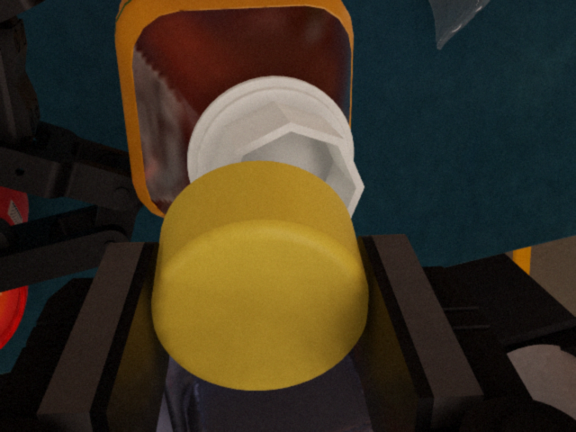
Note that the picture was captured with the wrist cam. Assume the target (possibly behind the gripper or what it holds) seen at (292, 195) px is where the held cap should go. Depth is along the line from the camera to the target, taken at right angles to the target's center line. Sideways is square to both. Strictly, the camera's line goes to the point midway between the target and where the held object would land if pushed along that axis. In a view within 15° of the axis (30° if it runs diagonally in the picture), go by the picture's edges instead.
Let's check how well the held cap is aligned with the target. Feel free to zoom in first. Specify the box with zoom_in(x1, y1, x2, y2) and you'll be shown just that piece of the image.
zoom_in(70, 0, 420, 350)
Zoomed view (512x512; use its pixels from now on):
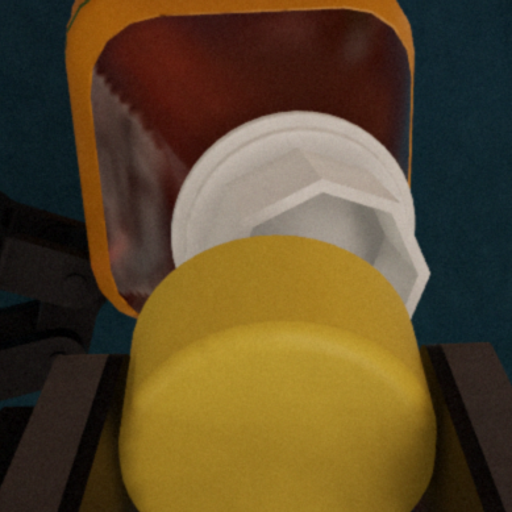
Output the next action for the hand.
Tilt the held cap's rear end 11° to the right and 4° toward the viewer, pivoting on its leading end. Move the held cap 8.8 mm to the right and 1.6 mm toward the viewer. Then slide it straight on.
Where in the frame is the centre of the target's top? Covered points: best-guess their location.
(325, 285)
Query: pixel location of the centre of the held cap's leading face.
(274, 359)
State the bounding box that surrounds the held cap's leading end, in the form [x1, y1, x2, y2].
[131, 234, 414, 465]
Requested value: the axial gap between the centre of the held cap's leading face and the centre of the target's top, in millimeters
7.9 mm
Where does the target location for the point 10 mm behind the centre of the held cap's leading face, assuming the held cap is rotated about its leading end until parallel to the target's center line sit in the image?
(291, 404)
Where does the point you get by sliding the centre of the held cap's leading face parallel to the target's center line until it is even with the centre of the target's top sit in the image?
(262, 328)
